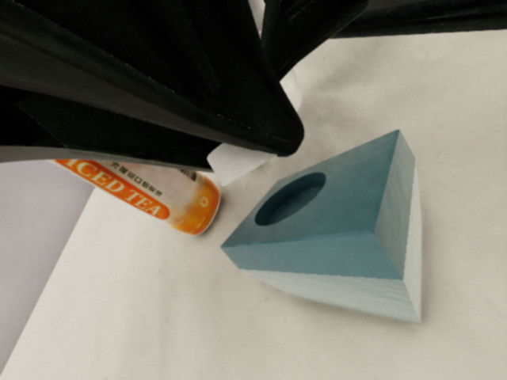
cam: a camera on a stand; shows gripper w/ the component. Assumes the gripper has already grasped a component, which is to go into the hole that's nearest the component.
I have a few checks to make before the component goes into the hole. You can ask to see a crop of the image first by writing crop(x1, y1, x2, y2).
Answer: crop(160, 90, 350, 280)
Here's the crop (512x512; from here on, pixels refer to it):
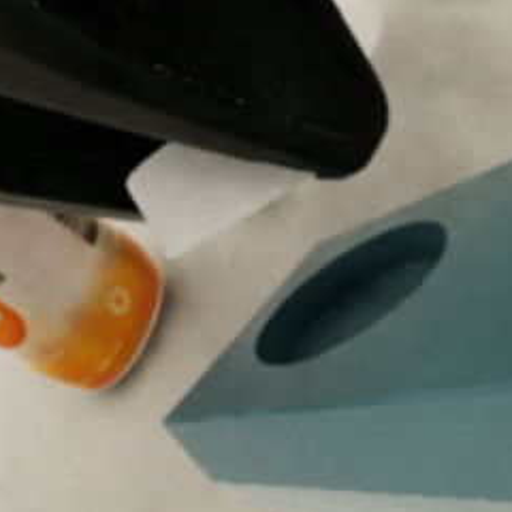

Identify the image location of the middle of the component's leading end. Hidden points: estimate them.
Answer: (258, 204)

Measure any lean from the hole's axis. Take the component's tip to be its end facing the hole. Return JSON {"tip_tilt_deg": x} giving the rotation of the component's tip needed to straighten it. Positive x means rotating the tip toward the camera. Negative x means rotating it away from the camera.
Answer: {"tip_tilt_deg": -4}

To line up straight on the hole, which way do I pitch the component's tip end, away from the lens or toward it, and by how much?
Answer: Away from the lens, 4°

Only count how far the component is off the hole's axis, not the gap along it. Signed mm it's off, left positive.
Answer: 3.1 mm

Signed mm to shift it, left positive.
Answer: -3.1 mm

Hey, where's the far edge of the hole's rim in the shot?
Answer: (325, 265)

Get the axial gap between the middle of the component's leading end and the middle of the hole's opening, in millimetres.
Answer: 19.0

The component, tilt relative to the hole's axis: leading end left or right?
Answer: Left

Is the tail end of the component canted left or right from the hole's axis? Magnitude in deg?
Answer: 5 degrees right

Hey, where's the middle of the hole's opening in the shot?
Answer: (344, 288)

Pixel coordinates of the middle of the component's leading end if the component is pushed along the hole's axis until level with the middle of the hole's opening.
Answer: (331, 304)

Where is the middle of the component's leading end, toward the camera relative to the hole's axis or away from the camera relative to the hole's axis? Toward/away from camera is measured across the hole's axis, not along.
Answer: Toward
